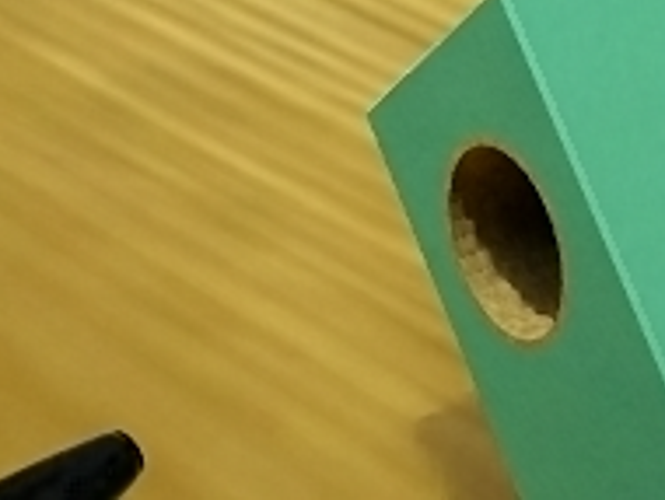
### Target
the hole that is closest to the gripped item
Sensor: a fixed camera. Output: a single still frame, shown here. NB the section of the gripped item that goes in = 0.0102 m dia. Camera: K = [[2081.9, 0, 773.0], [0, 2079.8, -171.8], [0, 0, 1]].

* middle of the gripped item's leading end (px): (133, 447)
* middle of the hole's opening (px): (503, 242)
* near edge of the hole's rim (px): (552, 223)
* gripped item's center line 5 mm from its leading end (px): (74, 489)
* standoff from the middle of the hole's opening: 33.0 mm
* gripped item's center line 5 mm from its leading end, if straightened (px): (63, 474)
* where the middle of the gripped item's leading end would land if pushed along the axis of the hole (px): (526, 297)
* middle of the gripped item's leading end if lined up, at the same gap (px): (110, 383)
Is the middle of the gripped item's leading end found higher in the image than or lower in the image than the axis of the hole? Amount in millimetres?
lower, 4.7 mm
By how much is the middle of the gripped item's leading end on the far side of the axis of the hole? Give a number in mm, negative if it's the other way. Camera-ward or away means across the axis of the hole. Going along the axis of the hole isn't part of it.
-0.7
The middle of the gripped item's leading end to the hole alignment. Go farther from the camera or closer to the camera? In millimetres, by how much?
farther, 0.7 mm
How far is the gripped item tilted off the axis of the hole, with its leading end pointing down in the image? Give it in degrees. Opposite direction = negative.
-14
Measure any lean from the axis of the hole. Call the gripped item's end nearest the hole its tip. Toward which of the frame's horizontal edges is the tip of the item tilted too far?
Toward the top edge
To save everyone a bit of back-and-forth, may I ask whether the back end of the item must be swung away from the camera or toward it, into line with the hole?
Away
